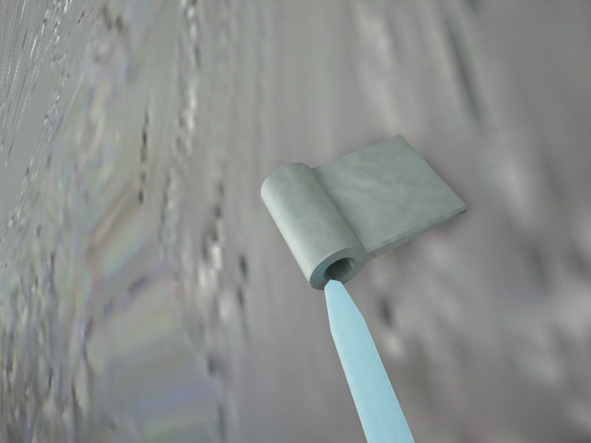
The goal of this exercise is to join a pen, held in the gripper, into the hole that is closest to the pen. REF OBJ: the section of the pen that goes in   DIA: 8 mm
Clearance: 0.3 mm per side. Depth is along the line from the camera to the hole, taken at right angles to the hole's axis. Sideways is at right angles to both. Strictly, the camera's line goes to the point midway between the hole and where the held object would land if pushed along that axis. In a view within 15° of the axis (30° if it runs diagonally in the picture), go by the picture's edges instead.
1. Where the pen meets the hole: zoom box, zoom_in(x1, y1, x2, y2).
zoom_in(260, 230, 450, 420)
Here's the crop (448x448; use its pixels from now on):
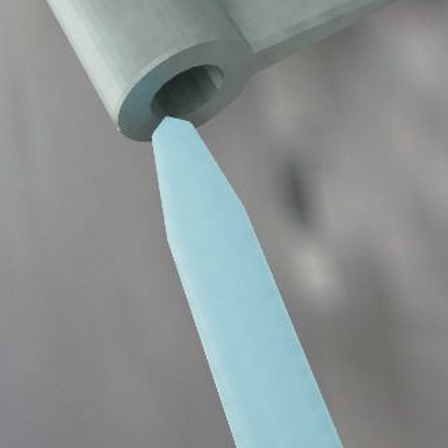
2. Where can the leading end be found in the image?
[166, 116]
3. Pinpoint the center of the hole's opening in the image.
[187, 92]
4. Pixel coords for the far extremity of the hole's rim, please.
[197, 109]
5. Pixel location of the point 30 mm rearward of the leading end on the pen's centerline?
[269, 394]
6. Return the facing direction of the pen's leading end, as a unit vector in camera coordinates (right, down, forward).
[-0.25, -0.73, 0.63]
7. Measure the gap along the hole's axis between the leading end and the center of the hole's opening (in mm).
1.1 mm
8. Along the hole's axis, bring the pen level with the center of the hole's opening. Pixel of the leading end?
[161, 107]
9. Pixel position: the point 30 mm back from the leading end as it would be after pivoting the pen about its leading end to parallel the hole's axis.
[319, 376]
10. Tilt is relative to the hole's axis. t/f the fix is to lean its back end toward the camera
false
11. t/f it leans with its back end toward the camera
true
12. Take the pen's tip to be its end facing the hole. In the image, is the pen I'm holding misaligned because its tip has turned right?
Yes
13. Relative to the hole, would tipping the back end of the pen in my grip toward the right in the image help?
Yes
